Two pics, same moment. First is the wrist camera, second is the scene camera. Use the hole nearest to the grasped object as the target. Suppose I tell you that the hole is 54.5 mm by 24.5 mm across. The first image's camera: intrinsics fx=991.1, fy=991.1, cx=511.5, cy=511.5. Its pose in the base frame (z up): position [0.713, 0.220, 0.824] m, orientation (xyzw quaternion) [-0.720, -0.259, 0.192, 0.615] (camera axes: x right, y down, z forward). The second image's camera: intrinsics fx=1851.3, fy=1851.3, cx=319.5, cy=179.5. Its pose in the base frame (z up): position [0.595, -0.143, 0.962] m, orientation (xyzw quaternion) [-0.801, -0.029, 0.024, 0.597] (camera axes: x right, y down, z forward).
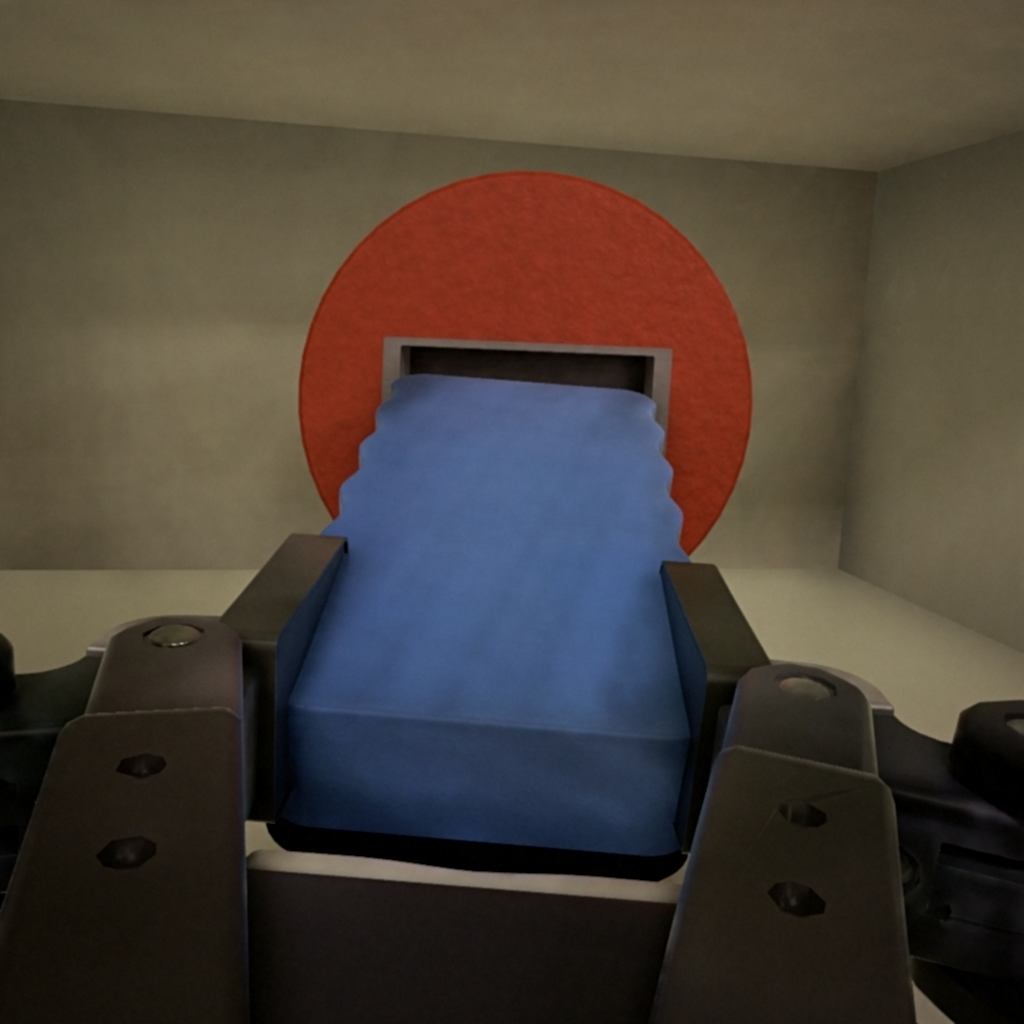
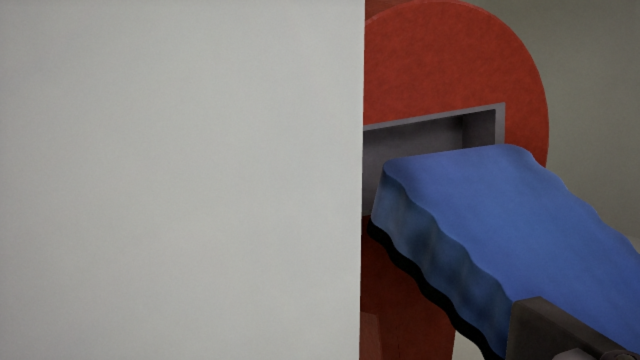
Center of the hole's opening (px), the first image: (524, 408)
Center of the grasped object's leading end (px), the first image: (519, 430)
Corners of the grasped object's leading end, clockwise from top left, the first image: (411, 371), (634, 388), (622, 487), (409, 471)
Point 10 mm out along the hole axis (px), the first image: (523, 411)
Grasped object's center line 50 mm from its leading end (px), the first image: (505, 550)
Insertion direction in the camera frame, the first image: [0.02, -0.17, 0.99]
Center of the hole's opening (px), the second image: (421, 160)
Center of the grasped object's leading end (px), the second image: (437, 181)
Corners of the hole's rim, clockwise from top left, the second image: (345, 133), (495, 108), (493, 185), (345, 214)
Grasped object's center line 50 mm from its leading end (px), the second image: (533, 275)
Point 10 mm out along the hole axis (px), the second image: (441, 168)
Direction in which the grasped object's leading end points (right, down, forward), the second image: [-0.49, -0.52, 0.70]
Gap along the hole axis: 9.0 mm
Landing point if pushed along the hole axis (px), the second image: (419, 174)
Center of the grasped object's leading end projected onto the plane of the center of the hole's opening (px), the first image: (519, 427)
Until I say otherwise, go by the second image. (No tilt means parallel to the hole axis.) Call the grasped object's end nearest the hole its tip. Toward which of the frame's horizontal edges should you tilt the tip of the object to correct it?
Toward the bottom edge
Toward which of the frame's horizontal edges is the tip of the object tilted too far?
Toward the top edge
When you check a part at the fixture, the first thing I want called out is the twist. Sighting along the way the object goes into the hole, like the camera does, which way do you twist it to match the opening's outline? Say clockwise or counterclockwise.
counterclockwise
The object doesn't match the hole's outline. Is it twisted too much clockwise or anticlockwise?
clockwise
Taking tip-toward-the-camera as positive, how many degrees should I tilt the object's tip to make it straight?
-7 degrees
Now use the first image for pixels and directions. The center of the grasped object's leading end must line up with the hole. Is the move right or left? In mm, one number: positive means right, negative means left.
0.9
